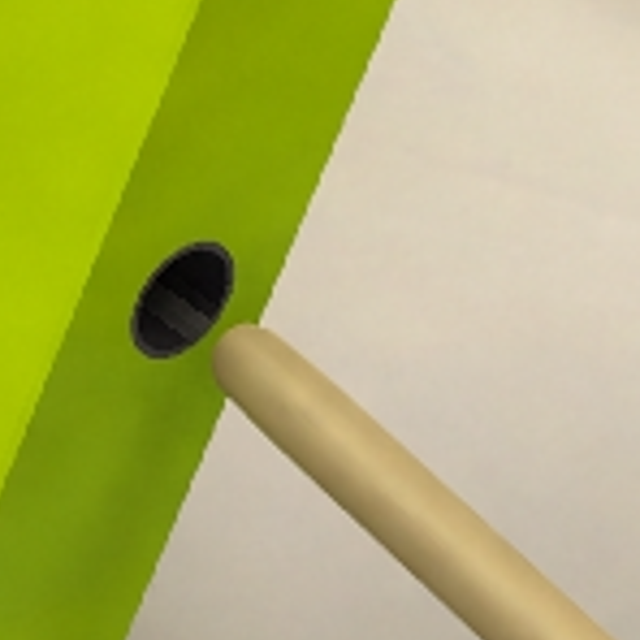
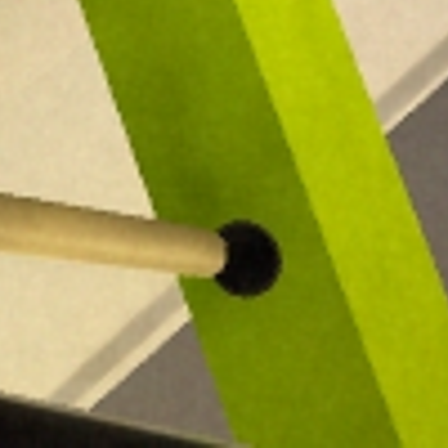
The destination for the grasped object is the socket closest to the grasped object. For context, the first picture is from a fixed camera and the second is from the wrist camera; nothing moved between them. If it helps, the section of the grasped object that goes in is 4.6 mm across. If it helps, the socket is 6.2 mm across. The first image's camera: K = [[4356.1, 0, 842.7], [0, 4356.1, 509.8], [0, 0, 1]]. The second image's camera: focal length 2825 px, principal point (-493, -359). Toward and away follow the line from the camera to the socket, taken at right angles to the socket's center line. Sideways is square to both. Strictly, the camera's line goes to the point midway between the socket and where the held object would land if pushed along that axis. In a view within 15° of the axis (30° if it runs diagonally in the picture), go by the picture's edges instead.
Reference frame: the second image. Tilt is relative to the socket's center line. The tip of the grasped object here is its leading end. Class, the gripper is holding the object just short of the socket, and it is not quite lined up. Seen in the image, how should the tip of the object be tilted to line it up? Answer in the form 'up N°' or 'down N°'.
up 5.8°

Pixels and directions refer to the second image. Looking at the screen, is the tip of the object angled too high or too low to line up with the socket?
Too low

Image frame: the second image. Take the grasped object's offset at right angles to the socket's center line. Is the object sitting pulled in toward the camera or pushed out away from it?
Pushed out away from the camera, 2.1 mm.

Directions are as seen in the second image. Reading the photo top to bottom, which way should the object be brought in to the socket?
Toward the bottom

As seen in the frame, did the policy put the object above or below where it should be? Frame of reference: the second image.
Above

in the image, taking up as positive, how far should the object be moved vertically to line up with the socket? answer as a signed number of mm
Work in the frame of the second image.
-1.0 mm
